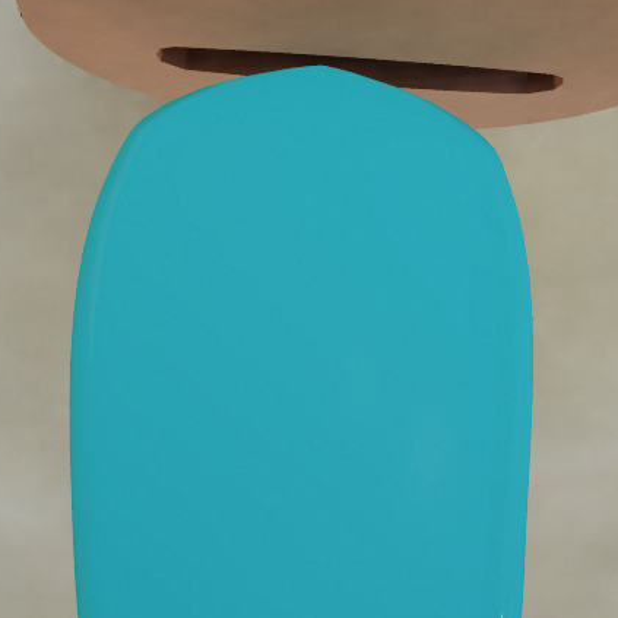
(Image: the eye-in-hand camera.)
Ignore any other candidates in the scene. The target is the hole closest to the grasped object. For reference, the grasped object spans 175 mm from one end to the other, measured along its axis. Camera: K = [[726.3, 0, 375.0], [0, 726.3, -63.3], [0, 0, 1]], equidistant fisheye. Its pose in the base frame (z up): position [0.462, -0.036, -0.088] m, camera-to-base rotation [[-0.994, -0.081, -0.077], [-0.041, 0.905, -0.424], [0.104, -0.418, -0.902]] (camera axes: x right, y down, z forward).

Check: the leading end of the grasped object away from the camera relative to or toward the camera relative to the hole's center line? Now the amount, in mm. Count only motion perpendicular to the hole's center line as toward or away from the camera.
Toward, 0.3 mm

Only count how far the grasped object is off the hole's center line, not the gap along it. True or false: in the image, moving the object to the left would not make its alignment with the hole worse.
False

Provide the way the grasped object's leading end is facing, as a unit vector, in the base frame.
[0.02, -0.96, -0.27]

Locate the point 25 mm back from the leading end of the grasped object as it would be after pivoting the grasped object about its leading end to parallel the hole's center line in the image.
x=295, y=466

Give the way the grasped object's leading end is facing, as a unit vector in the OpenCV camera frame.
[-0.01, -0.76, 0.65]

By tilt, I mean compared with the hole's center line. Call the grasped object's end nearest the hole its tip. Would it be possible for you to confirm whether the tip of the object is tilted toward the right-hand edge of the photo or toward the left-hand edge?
It is tilted toward the left-hand edge.

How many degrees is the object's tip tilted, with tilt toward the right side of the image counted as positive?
-2°

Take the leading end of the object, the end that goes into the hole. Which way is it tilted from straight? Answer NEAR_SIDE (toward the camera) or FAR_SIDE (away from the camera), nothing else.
FAR_SIDE

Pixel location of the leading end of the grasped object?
x=316, y=81

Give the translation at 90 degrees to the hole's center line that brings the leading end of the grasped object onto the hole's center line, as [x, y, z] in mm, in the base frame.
[-3.1, 0.0, -0.2]

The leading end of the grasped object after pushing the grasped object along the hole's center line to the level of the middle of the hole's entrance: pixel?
x=317, y=68

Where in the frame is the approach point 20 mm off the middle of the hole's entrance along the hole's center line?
x=350, y=381

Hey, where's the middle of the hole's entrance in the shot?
x=364, y=72

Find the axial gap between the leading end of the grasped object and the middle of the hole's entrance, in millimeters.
0.9 mm
